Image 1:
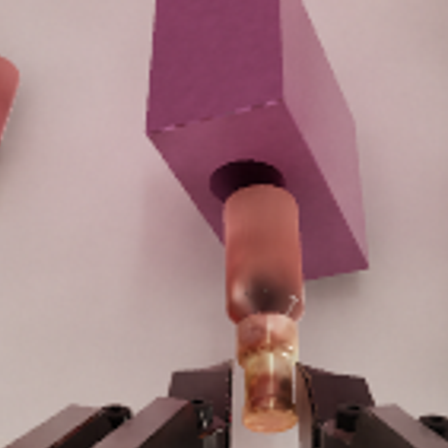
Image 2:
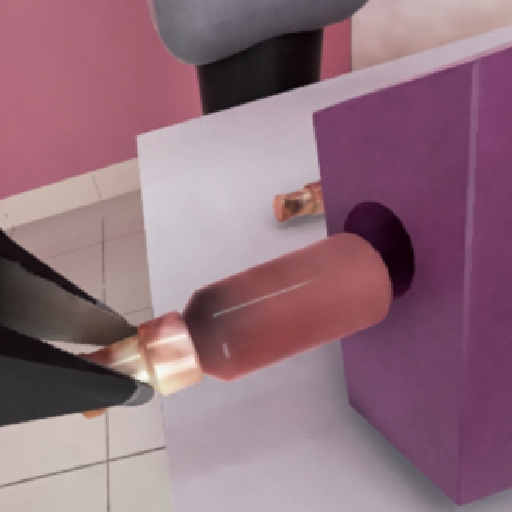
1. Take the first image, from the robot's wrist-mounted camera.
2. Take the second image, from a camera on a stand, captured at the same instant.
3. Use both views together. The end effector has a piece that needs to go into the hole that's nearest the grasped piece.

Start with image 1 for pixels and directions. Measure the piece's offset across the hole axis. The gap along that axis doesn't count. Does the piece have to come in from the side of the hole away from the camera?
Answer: Yes

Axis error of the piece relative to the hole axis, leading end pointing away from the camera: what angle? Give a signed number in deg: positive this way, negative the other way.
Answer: -0.8

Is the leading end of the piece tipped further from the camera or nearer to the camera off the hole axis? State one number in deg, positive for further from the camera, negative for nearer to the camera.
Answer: -0.8

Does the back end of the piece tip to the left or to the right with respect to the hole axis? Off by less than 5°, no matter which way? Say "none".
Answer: none

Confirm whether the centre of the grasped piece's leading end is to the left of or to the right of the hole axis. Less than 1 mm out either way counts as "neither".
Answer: right

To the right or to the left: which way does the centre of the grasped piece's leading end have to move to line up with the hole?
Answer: left
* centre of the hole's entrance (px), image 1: (246, 184)
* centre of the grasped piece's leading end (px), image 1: (260, 203)
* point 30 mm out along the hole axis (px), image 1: (247, 283)
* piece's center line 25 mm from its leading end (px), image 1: (264, 287)
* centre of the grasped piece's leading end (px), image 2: (361, 276)
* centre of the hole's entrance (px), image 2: (374, 252)
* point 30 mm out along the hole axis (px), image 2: (232, 303)
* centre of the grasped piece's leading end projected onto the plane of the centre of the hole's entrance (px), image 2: (385, 267)
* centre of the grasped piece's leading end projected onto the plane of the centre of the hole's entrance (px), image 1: (260, 187)
